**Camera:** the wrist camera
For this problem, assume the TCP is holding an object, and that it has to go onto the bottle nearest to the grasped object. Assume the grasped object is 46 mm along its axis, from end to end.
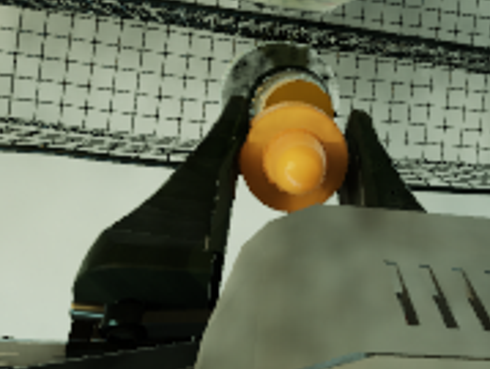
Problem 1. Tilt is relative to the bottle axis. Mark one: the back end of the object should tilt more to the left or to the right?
right
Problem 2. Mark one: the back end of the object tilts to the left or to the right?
left
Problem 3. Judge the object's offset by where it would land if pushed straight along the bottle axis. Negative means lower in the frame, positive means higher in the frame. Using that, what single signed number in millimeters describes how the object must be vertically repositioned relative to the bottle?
+8.5 mm
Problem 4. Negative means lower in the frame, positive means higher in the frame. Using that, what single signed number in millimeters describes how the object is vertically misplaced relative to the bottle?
-8.5 mm
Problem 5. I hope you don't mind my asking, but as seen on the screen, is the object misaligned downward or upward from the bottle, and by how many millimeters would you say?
Downward, 8.5 mm
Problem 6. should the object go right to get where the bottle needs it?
yes
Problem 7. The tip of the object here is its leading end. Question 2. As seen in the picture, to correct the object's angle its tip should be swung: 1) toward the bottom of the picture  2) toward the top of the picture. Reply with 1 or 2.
2
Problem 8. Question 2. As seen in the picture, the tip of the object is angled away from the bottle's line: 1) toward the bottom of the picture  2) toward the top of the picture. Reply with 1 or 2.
1
